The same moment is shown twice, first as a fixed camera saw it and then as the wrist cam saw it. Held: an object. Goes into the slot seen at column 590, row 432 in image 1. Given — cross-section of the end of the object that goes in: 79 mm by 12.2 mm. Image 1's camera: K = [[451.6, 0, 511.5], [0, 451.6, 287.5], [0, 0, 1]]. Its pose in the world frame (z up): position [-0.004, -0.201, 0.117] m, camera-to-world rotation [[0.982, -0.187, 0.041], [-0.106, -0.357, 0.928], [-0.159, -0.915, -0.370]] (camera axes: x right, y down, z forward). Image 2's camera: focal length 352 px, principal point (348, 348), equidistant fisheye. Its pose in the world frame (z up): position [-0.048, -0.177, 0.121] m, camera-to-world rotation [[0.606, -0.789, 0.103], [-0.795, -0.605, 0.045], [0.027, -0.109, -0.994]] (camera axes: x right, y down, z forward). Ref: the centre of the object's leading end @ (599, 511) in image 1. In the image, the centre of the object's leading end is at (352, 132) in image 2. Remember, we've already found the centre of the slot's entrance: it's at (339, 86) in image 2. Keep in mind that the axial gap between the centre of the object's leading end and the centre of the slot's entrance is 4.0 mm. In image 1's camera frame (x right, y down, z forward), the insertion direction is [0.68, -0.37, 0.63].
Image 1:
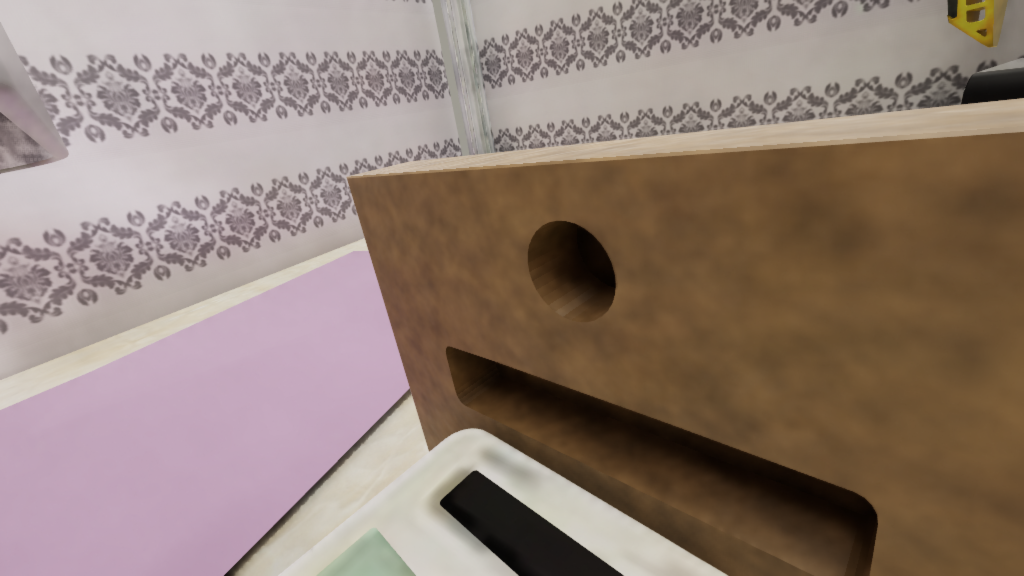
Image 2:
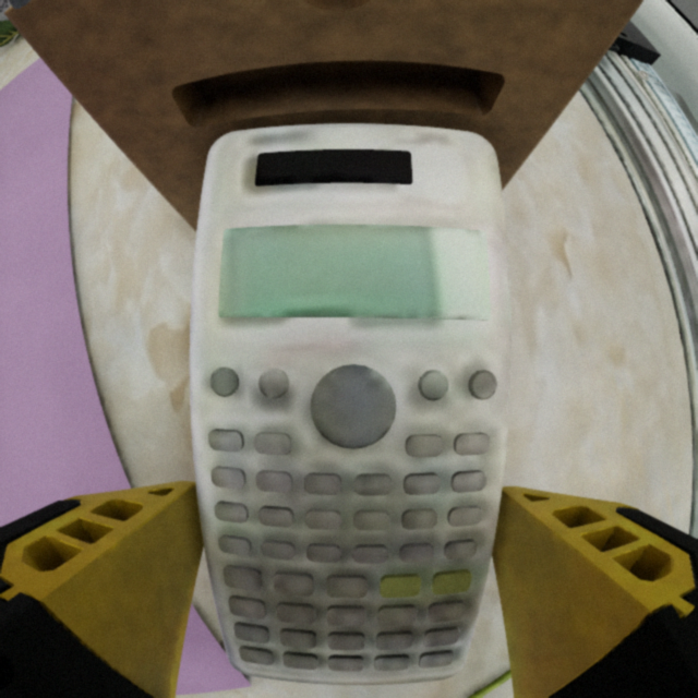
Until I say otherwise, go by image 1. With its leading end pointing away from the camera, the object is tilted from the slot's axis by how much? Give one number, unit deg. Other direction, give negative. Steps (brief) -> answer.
If it were straight, the object would be seen about 59° from end-on
It's seen about 66° from end-on
Its tail end leans 66 - 59 = 7° further from the camera, so its leading end points nearer to the camera
Answer: -7

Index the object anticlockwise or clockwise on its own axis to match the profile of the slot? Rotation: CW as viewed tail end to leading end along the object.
clockwise

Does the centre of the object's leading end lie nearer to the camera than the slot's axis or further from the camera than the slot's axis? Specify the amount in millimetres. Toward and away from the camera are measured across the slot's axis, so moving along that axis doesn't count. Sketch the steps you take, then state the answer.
Image 1: leading end at (599, 511), slot at (590, 432)
Image 2: leading end at (352, 132), slot at (339, 86)
Let g be the gap along the axis, d the offset away from image 1's camera, and s the offset to the right in image 1
s ≈ 10.4 mm
In image 1 it looks 8.9 mm out along the axis: 0.81 g + 0.59 d - 0.04 s = 8.9
In image 2 it looks 2.6 mm across the axis (right is positive): -0.58 d + 0.82 s = 2.6
Solving: g = 4.1 mm, d = 10.2 mm
Answer: further, 10.2 mm
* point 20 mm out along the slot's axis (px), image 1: (519, 504)
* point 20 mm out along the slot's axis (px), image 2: (343, 143)
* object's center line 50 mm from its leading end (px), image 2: (350, 308)
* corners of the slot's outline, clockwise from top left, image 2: (167, 87), (508, 74), (487, 116), (191, 129)
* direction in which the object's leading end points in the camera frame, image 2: [0.01, -1.00, 0.00]
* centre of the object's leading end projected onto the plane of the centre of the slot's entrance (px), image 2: (351, 122)
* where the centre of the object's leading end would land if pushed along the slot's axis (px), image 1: (611, 497)

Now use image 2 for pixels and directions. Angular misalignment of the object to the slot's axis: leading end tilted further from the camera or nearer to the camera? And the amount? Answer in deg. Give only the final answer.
nearer, 6°

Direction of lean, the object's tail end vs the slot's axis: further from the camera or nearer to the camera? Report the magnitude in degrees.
further, 6°
